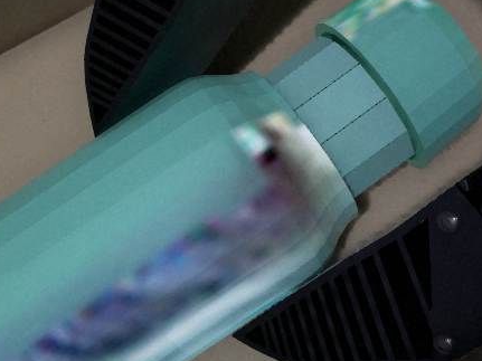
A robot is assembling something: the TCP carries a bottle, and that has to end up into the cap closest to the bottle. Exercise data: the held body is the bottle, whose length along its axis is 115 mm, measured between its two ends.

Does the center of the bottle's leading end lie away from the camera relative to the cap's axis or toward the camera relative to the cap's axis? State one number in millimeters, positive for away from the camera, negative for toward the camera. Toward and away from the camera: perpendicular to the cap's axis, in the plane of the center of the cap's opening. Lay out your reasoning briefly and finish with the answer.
Leading end at [364, 97], cap at [368, 96]
Gap along the axis ≈ 1.3 mm
Pushed straight in, it lands at [368, 94]
Its miss has a component of 1.5 px toward the camera
Scale that way ≈ 0.99 px/mm
Offset = 1.5 / 0.99 = 1.5 mm
Answer: -1.5
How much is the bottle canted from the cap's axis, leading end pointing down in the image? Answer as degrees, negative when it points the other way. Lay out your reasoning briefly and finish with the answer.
Leading end at [364, 97]
50 mm back along its center line: [184, 227]
If it were straight, that would be at [183, 225]
The difference has a component of 2.5 px down in the image
At about 4.45 px/mm, that's 2.5 / 4.45 = 0.6 mm
Its rear end leans asin(0.6 / 50) = 1° that way, so its leading end points up in the image
Answer: -1
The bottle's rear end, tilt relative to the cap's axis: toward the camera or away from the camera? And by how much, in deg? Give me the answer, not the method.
0°
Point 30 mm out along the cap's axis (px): [260, 172]
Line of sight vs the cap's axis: 77°
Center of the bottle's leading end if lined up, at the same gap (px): [363, 99]
